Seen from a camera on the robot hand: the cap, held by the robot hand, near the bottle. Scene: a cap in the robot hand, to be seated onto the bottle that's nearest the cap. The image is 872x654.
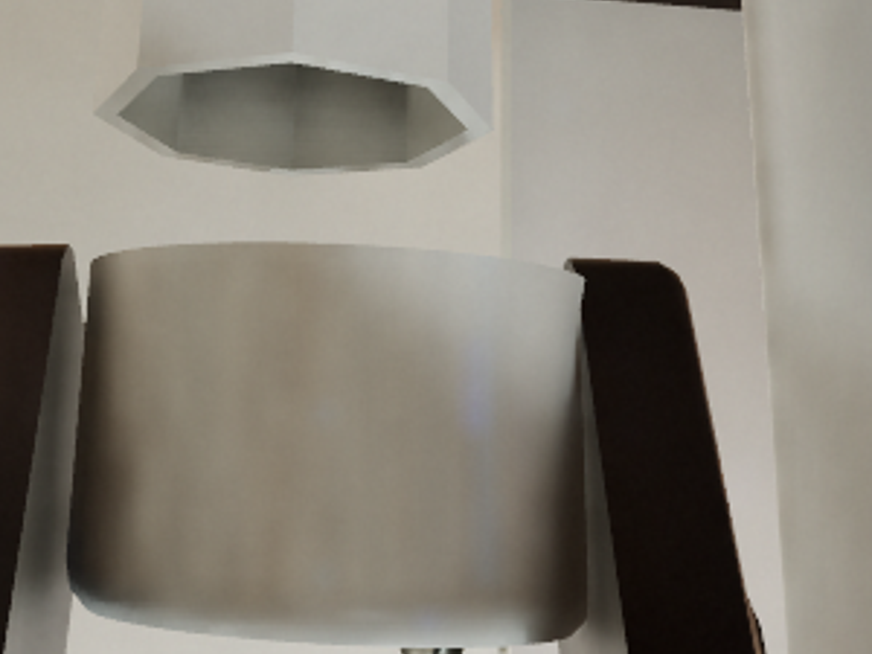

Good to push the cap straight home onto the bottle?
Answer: No. Tilt the cap's rear end 5° nearer to the camera, pivoting on its leading end. Shift the cap 3.2 mm to the left and 1.9 mm nearer to the camera. Then guide it straight on.
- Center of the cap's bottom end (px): (338, 279)
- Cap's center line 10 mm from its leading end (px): (332, 451)
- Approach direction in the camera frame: [0.06, -0.93, 0.38]
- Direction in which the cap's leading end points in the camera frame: [0.05, -0.95, 0.29]
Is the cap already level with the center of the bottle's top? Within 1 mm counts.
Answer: No
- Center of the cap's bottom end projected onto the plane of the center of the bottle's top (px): (344, 136)
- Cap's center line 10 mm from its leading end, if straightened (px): (330, 450)
